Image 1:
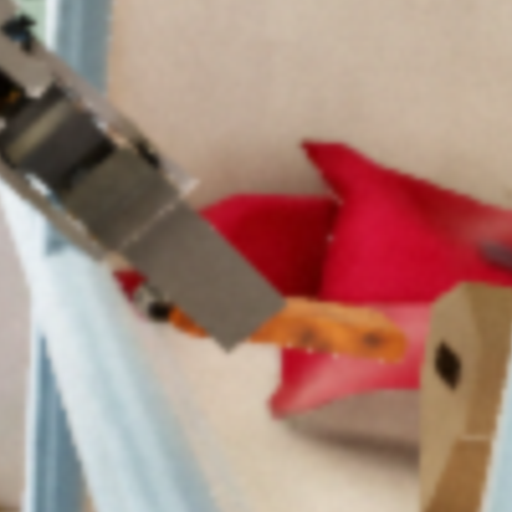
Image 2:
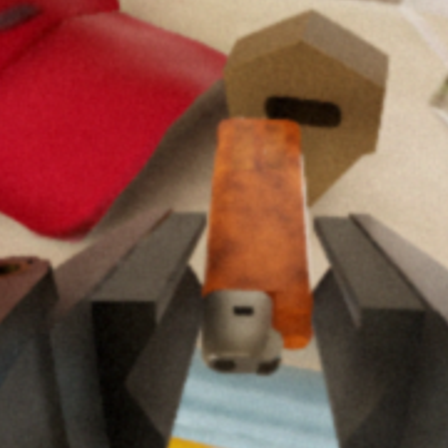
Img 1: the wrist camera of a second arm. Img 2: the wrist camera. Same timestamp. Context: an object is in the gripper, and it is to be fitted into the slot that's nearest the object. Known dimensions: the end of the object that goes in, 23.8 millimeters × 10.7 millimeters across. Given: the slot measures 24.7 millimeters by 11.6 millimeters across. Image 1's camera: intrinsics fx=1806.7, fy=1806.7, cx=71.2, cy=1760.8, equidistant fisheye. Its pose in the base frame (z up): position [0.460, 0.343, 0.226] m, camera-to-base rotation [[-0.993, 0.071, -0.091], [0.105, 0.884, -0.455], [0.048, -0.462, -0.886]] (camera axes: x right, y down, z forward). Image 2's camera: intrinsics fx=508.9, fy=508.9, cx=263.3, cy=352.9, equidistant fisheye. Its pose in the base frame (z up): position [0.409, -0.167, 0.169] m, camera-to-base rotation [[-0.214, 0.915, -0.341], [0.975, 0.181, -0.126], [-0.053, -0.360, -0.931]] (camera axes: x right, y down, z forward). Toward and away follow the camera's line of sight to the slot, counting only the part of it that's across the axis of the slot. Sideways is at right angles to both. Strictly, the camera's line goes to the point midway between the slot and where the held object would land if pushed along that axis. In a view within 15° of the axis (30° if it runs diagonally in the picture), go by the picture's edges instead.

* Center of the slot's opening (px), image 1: [447, 365]
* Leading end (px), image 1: [389, 337]
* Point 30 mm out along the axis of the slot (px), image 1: [347, 356]
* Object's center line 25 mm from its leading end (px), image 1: [313, 325]
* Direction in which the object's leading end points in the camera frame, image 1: [0.93, -0.20, 0.30]
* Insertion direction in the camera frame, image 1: [0.99, -0.07, 0.09]
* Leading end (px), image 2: [259, 131]
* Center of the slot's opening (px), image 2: [302, 112]
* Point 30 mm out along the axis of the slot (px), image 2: [284, 180]
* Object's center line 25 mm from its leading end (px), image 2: [258, 187]
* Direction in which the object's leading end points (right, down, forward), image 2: [0.00, -0.88, 0.48]
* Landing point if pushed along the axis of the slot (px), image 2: [270, 98]
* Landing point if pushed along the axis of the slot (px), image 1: [440, 342]

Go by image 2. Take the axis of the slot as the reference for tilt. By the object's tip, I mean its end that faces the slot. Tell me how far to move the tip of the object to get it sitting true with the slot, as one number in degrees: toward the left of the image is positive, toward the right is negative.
-11°

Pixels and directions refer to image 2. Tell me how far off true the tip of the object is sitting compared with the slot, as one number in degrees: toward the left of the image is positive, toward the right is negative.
11°

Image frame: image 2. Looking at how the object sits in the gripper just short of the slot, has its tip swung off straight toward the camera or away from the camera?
Its tip has swung 10° away from the camera.

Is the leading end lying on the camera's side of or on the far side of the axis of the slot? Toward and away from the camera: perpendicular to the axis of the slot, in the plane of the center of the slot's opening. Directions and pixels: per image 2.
Camera's side

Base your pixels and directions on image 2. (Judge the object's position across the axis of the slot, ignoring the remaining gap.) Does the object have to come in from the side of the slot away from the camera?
No

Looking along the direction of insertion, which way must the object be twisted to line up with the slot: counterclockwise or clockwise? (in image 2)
counterclockwise

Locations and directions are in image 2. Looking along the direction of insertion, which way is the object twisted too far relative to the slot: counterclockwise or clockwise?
clockwise

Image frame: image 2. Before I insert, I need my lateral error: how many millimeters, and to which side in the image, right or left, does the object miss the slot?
11 mm, left

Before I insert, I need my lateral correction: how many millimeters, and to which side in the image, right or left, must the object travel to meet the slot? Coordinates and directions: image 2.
11 mm, right
